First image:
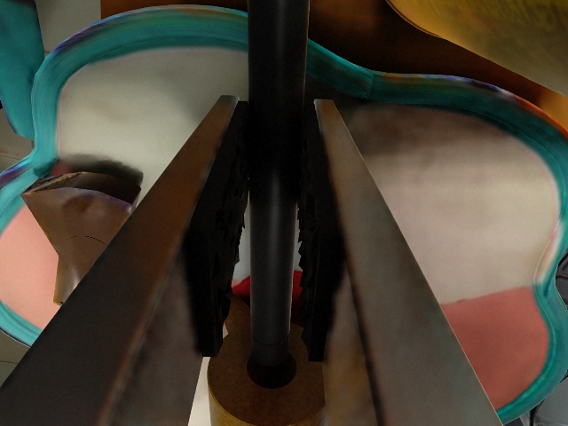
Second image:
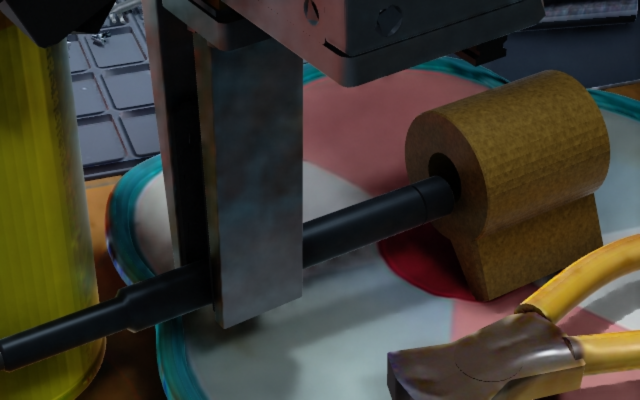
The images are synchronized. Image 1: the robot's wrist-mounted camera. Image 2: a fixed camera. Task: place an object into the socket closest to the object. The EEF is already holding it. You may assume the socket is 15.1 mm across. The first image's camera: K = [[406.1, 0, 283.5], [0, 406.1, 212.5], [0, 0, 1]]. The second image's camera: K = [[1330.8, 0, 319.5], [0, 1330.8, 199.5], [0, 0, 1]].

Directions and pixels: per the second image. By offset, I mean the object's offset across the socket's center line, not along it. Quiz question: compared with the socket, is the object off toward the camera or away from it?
Away from it

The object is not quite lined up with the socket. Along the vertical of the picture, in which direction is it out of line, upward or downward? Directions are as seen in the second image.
Downward
